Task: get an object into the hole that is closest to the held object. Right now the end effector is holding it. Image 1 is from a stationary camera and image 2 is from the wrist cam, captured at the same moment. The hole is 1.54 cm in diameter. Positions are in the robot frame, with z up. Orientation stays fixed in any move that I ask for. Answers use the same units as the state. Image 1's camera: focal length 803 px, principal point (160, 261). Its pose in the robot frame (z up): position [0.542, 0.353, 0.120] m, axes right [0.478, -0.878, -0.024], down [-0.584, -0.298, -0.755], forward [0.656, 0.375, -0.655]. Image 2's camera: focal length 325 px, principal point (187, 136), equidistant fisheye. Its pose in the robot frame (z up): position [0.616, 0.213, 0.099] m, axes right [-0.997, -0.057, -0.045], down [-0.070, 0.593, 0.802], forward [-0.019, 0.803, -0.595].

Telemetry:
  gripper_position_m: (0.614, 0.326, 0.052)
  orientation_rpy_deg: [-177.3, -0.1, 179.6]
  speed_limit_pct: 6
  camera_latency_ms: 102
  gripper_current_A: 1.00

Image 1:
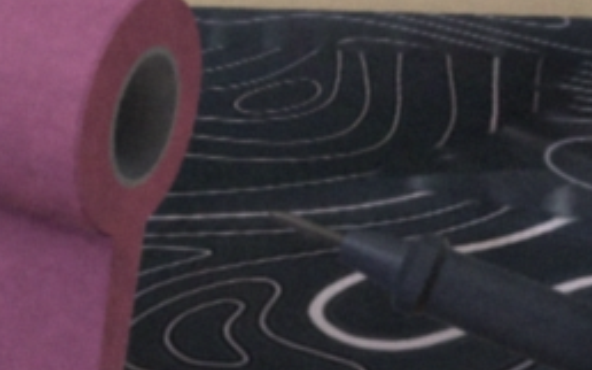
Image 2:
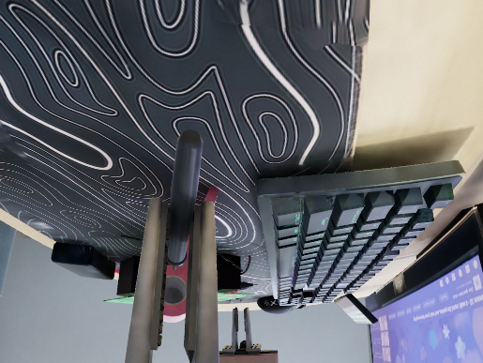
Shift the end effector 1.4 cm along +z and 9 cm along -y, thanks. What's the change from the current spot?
(0.000, -0.090, 0.014)

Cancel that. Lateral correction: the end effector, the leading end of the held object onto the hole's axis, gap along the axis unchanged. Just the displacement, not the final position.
(0.000, 0.000, 0.008)
